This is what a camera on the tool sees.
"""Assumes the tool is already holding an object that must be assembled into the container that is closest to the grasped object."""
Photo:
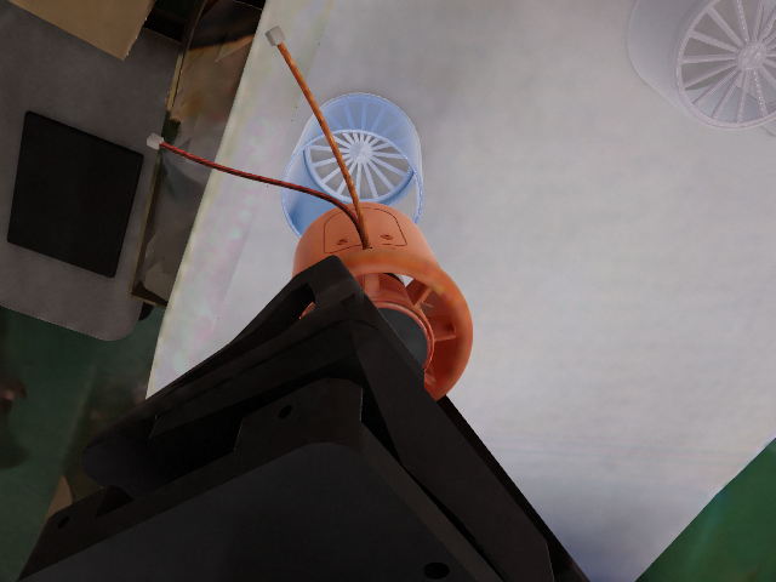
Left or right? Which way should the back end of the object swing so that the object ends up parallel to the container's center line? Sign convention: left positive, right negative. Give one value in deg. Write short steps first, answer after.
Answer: Leading end at (362, 266)
20 mm back along its center line: (366, 291)
If it were straight, that would be at (358, 295)
The difference has a component of 7.5 px right
At about 2.98 px/mm, that's 7.5 / 2.98 = 2.5 mm
Its back end leans asin(2.5 / 20) = 7° that way, so its leading end points left
Answer: 7

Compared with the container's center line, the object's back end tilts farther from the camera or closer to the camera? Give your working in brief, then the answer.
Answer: Leading end at (362, 266)
20 mm back along its center line: (366, 291)
If it were straight, that would be at (358, 295)
The difference has a component of 5.0 px closer to the camera
At about 2.53 px/mm, that's 5.0 / 2.53 = 2.0 mm
Its back end leans asin(2.0 / 20) = 6° that way, so its leading end points farther from the camera
Answer: closer

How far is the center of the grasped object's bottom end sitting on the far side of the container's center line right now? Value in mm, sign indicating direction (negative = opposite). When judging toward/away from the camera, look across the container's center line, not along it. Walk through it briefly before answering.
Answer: Leading end at (362, 266), container at (352, 199)
Gap along the axis ≈ 30.6 mm
Pushed straight in, it lands at (367, 228)
Its miss has a component of 27.0 px farther from the camera
Scale that way ≈ 2.31 px/mm
Offset = 27.0 / 2.31 = 11.7 mm
Answer: 11.7
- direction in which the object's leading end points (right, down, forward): [-0.11, -0.45, 0.89]
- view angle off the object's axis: 25 deg
